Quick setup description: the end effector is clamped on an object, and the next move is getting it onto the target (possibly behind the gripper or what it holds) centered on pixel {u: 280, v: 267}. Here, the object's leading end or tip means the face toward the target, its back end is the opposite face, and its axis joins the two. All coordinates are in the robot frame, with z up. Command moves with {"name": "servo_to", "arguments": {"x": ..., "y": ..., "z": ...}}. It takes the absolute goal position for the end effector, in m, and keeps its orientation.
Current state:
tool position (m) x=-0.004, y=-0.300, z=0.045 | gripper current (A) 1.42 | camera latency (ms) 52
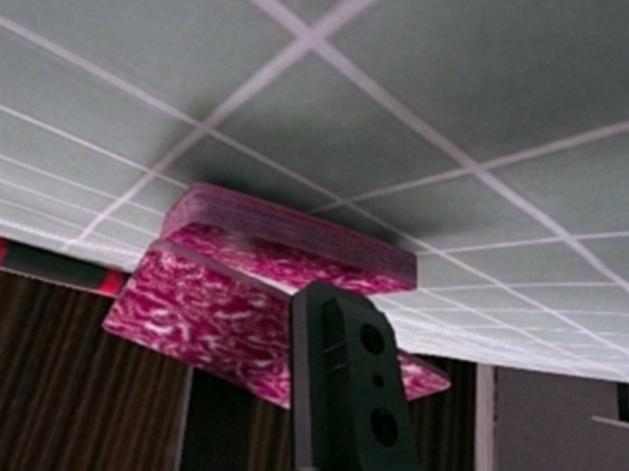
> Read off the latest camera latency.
52 ms

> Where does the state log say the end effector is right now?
x=-0.004, y=-0.300, z=0.045

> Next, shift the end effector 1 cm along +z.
{"name": "servo_to", "arguments": {"x": -0.004, "y": -0.300, "z": 0.055}}
